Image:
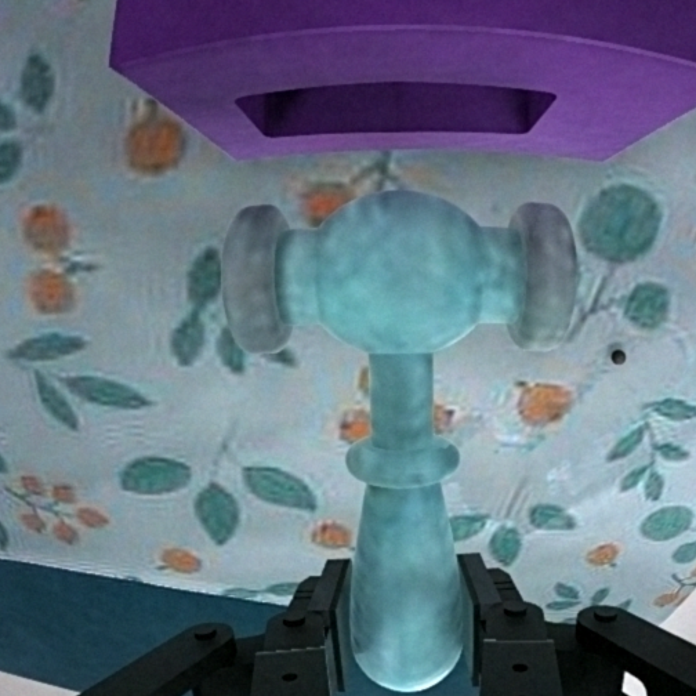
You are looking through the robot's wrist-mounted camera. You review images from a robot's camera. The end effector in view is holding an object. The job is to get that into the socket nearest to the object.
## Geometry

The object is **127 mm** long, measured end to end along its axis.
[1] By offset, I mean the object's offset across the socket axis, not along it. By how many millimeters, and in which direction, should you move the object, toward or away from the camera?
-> 13.0 mm away from the camera
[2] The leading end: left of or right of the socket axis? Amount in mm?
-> Right, 0.4 mm
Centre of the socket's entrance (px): [395, 110]
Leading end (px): [398, 191]
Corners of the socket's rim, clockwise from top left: [228, 95], [563, 91], [525, 136], [267, 140]
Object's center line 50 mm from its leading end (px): [400, 411]
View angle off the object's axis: 78°
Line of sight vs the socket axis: 70°
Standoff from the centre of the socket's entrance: 24.6 mm
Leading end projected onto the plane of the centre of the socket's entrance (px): [397, 91]
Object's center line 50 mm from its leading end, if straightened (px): [401, 411]
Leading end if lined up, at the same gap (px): [396, 201]
